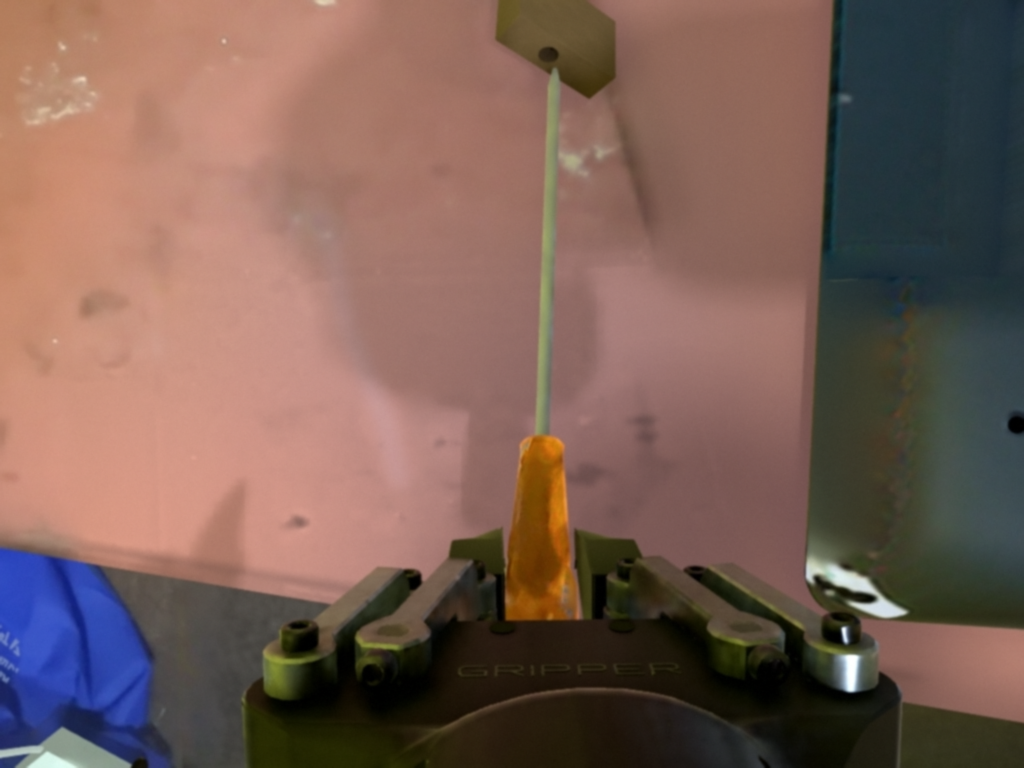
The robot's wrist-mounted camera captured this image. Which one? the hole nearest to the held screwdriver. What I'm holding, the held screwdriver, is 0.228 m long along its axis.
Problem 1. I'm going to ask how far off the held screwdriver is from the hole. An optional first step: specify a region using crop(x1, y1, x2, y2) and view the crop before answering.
crop(510, 30, 620, 140)
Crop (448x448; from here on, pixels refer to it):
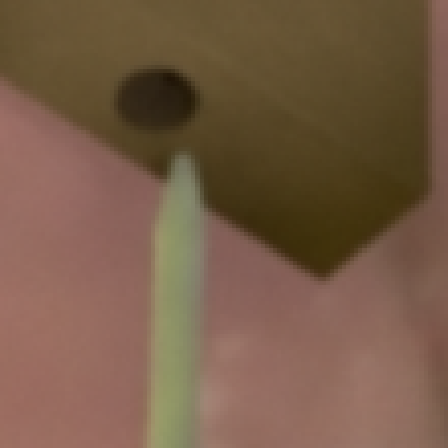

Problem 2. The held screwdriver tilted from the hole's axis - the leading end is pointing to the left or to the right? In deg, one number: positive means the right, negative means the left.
0

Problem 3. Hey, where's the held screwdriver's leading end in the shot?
(183, 160)

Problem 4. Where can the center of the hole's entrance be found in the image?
(156, 100)

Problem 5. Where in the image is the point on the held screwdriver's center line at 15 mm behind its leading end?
(178, 297)

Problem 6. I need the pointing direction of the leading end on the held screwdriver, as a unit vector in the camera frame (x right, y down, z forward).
[0.05, -0.93, 0.38]

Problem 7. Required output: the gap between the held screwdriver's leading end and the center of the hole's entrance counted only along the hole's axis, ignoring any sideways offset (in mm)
8.4 mm

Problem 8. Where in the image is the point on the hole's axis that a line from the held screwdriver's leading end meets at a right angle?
(153, 173)

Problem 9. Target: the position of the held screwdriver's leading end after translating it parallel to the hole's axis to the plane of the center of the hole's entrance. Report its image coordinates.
(185, 87)
